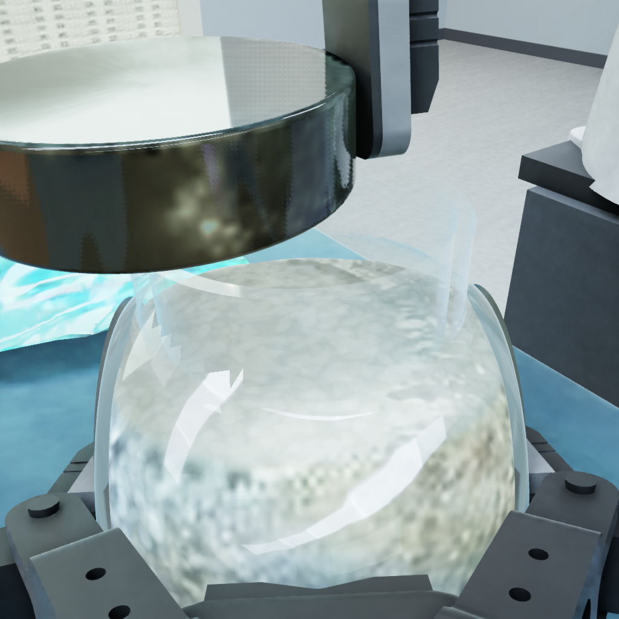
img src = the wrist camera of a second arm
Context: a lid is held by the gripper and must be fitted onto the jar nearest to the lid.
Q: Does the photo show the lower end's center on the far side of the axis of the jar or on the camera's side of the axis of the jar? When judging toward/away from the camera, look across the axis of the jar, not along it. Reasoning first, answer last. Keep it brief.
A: Lower end at (167, 180), jar at (299, 208)
Gap along the axis ≈ 4.8 mm
Pushed straight on, it lands at (170, 205)
Its miss has a component of 11.9 px away from the camera
Scale that way ≈ 2.32 px/mm
Offset = 11.9 / 2.32 = 5.1 mm
Final answer: Far side
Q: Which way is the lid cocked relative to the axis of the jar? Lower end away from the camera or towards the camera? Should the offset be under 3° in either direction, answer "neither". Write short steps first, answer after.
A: If it were straight, the lid would be seen about 69° from end-on
It's seen about 69° from end-on
Its top leans 69 - 69 = 0°
Final answer: neither
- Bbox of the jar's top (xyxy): [122, 150, 473, 299]
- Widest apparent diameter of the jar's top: 351 px
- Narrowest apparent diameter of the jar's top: 149 px
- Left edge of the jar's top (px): (121, 221)
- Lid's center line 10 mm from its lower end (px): (157, 122)
